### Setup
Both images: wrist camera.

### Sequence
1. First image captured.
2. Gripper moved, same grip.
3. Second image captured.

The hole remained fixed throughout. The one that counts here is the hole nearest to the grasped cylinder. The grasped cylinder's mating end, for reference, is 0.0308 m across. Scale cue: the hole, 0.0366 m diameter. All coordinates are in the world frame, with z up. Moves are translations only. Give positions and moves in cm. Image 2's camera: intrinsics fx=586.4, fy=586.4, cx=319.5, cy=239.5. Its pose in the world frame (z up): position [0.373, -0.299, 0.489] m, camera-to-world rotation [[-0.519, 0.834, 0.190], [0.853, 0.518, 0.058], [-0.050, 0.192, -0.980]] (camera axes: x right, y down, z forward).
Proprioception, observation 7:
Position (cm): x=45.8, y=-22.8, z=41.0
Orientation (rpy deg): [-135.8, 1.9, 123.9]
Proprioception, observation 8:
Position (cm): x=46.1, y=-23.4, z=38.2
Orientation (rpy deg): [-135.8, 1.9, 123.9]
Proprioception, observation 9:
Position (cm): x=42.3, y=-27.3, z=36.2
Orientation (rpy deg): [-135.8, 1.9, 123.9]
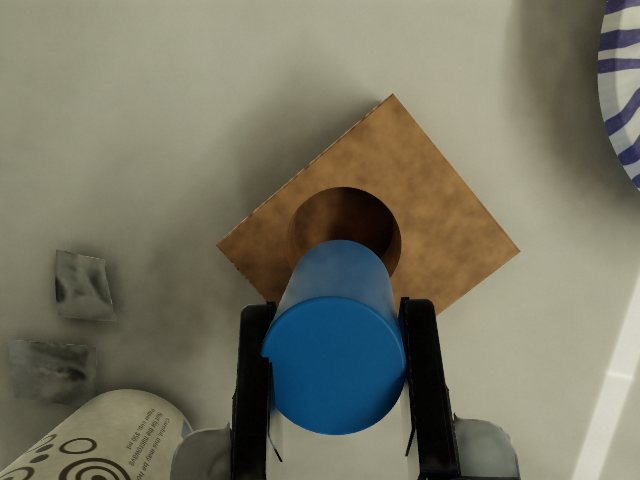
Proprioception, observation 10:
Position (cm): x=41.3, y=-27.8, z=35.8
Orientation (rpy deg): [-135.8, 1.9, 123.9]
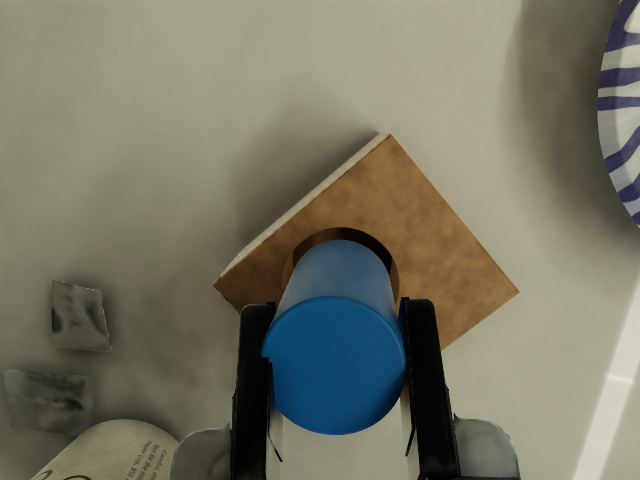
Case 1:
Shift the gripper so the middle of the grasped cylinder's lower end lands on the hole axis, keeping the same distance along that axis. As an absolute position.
x=41.3, y=-27.8, z=35.8

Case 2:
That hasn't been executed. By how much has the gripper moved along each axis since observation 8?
x=-4.8, y=-4.4, z=-2.4
